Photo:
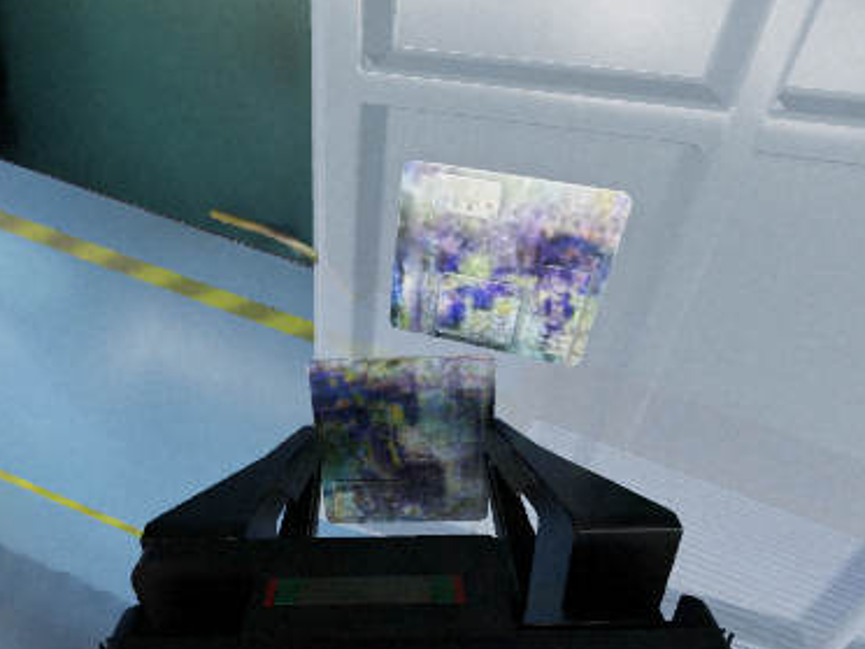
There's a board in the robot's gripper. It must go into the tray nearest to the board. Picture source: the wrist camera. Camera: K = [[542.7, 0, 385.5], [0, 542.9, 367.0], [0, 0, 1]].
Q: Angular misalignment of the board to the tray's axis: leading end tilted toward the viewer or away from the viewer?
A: Away
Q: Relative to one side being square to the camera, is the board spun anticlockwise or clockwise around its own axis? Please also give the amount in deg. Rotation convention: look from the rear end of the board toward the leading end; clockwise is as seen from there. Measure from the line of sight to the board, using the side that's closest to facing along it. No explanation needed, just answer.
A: 0°
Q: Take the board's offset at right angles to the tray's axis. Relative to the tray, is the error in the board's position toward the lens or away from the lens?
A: Away from the lens
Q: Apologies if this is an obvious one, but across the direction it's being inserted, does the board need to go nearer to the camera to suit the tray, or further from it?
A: nearer
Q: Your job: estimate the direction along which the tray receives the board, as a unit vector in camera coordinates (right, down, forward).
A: [0.29, -0.53, 0.80]
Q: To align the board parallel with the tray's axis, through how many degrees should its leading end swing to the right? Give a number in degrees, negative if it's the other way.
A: 15
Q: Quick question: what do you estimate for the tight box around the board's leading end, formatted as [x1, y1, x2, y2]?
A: [306, 354, 497, 521]
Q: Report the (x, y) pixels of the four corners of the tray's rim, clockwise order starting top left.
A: [358, 99], [716, 144], [545, 584], [344, 524]
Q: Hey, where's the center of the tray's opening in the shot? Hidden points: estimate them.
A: [472, 393]
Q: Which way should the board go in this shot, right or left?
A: It should go right.
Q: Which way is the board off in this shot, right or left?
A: It's off to the left.
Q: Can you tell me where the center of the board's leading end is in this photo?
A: [404, 445]
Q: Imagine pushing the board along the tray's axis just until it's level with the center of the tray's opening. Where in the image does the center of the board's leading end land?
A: [417, 414]
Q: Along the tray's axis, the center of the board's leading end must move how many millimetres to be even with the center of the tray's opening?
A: 17.7 mm
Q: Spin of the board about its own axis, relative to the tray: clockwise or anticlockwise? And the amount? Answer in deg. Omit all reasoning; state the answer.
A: 7° anticlockwise
